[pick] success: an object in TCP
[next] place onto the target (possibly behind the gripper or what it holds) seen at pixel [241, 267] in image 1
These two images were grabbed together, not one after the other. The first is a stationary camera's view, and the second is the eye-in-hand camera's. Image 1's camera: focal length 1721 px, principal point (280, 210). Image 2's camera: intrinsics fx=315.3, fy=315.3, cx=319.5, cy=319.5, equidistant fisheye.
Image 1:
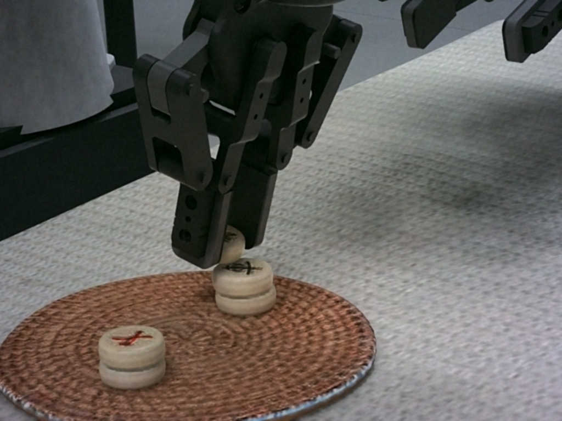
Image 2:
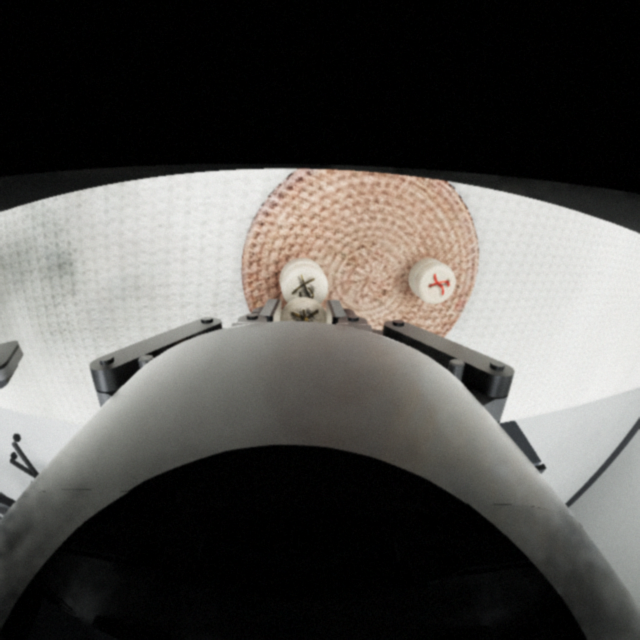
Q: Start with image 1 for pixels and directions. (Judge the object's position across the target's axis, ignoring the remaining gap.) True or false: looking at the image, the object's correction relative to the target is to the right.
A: True
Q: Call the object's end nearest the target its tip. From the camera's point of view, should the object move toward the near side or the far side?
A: Toward the near side.
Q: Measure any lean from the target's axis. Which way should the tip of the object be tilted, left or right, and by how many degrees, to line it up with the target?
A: Right, 13.0 degrees
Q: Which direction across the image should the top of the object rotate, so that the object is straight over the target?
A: Left
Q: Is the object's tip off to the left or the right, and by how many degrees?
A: The left, 13.0°
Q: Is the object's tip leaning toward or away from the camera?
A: It's leaning away from the camera.
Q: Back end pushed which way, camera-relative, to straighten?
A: Away from the camera.
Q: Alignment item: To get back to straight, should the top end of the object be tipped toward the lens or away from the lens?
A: The top end should be tipped 5.4° away from the lens.
